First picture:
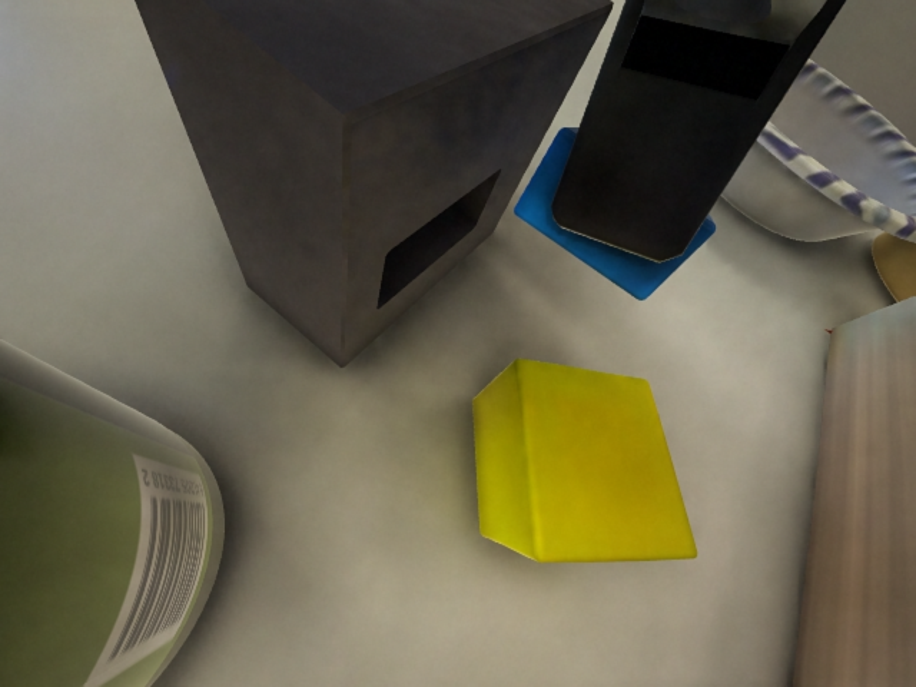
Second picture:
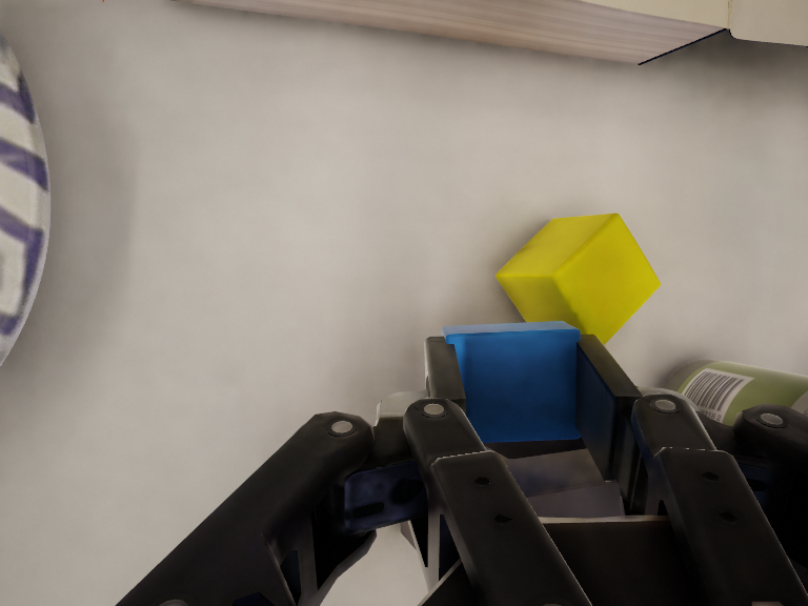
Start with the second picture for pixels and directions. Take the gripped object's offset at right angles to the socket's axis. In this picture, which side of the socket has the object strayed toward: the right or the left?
It has strayed toward the left.
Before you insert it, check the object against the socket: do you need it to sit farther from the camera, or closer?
Farther
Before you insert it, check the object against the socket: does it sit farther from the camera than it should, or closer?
Closer
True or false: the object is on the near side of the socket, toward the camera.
True
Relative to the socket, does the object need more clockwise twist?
No.
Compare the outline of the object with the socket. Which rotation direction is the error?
Clockwise
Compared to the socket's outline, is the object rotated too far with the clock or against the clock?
with
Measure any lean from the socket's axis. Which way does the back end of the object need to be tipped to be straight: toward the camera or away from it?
The back end needs to be tipped away from the camera.
